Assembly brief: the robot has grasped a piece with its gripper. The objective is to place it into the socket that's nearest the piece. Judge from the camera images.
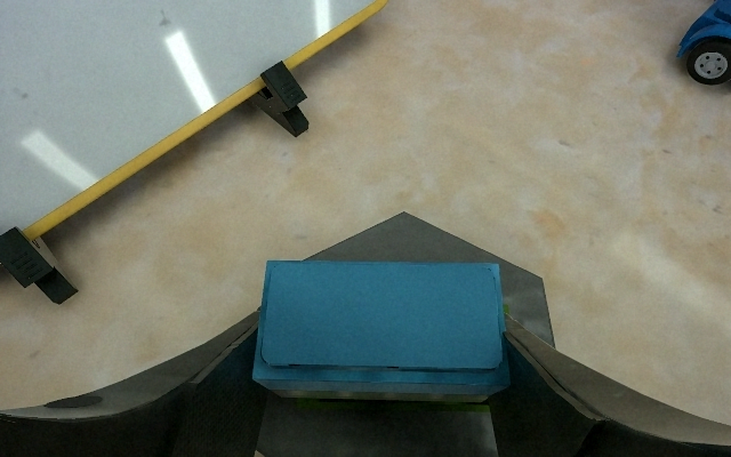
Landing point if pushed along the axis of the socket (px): (380, 353)

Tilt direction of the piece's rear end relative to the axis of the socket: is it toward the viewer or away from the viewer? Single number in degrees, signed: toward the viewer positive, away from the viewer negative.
5

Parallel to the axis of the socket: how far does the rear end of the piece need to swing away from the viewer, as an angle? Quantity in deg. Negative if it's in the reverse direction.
5
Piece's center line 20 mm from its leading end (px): (380, 335)
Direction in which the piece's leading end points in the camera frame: [0.03, 0.44, 0.90]
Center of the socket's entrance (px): (407, 353)
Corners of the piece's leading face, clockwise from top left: (290, 301), (474, 304), (481, 402), (280, 397)
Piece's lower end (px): (381, 349)
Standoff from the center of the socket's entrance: 4.9 mm
